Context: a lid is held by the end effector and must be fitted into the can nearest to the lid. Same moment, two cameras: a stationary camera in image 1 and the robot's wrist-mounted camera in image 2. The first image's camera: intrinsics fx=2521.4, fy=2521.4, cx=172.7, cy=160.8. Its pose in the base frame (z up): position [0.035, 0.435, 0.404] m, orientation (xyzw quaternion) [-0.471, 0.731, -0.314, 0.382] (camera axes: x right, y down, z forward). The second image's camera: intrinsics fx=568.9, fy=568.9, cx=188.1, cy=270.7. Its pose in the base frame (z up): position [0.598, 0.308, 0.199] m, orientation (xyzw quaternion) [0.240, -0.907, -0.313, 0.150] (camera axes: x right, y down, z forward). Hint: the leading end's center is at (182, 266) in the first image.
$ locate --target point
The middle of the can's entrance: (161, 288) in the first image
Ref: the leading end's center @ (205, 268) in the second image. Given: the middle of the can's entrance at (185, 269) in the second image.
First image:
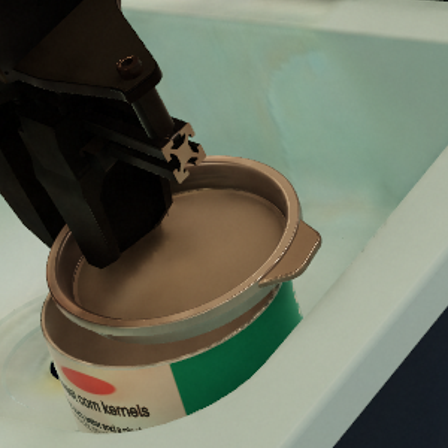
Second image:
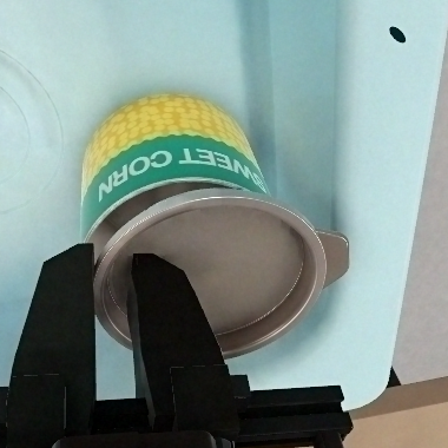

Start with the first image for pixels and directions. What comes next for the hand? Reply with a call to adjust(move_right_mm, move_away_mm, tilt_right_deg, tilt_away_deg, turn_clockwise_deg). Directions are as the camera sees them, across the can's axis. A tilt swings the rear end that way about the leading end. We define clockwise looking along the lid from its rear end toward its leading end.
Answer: adjust(-6.2, 1.4, 3, 3, 0)
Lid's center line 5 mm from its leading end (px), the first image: (175, 250)
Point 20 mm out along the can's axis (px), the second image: (195, 319)
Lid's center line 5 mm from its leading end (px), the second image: (208, 281)
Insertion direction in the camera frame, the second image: [-0.12, -0.64, 0.76]
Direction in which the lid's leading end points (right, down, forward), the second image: [-0.13, -0.69, 0.71]
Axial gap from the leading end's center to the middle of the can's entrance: 5.0 mm
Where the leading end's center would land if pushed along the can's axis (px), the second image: (203, 257)
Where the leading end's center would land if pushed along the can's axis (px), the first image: (187, 283)

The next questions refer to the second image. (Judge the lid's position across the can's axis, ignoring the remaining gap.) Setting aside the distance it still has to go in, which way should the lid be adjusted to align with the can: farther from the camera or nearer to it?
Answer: Farther

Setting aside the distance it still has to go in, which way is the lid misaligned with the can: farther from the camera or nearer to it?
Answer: Nearer
